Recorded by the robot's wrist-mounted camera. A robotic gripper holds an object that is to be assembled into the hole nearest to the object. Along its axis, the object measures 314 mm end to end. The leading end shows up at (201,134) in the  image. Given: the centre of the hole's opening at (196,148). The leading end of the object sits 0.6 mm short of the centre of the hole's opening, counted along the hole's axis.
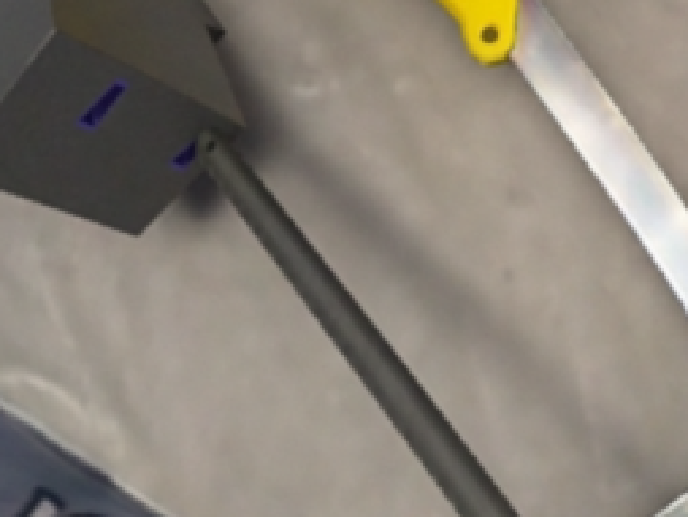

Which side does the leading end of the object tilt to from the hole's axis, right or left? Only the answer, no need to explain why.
left
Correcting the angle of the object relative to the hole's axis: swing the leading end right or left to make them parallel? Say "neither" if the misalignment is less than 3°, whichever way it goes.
right
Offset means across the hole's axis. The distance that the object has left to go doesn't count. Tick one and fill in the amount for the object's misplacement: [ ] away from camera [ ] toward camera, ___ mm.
Toward camera, 5.3 mm
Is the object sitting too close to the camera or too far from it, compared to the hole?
Too close
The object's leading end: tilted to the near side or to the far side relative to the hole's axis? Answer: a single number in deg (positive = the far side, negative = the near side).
3
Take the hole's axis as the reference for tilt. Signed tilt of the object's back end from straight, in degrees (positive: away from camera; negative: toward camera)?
-3°
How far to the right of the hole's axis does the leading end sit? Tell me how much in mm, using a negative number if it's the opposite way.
2.9
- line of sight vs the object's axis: 41°
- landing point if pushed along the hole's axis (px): (201,133)
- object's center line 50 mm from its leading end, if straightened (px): (247,261)
